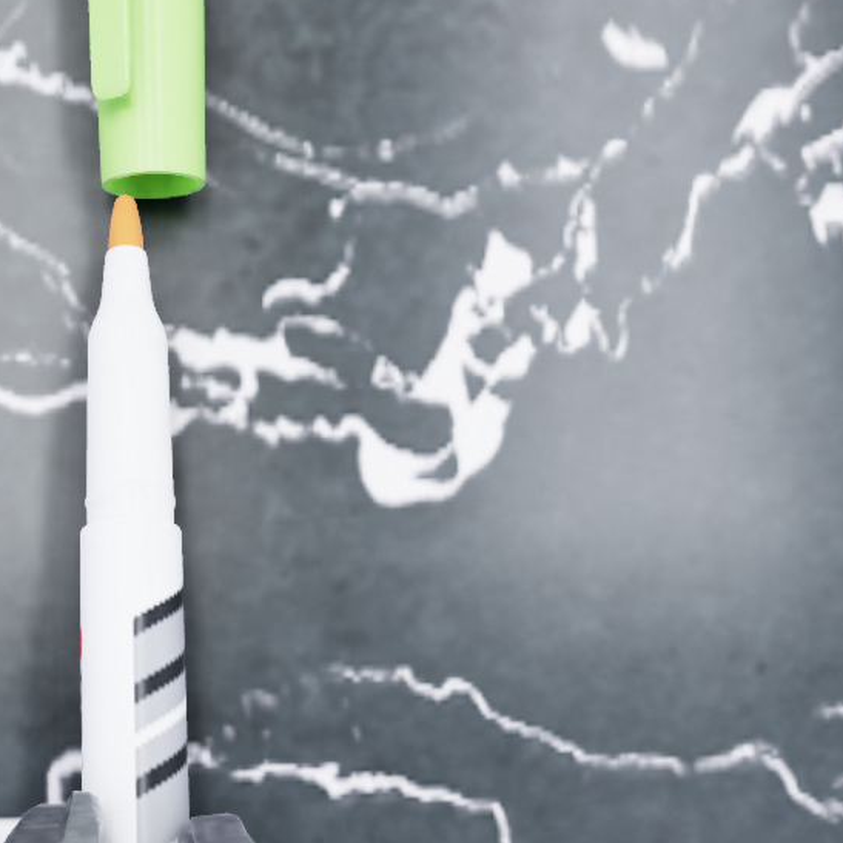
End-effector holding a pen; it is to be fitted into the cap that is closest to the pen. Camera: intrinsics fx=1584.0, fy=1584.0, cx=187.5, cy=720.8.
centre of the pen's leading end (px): (125, 196)
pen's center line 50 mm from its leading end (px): (133, 672)
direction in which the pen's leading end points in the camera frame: [-0.02, -0.98, 0.20]
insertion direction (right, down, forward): [-0.03, -1.00, -0.07]
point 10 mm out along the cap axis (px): (156, 283)
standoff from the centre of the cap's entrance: 1.8 mm
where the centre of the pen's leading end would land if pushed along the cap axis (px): (124, 178)

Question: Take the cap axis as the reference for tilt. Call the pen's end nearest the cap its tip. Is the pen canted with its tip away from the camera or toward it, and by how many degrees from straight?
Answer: Tip away from the camera, 16°

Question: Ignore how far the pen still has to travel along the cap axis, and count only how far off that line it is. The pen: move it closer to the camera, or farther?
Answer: Farther

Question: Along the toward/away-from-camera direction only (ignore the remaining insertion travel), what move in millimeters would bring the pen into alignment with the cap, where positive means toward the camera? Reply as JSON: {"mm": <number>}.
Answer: {"mm": -3.1}

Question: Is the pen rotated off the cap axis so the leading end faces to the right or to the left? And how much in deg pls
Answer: 0°
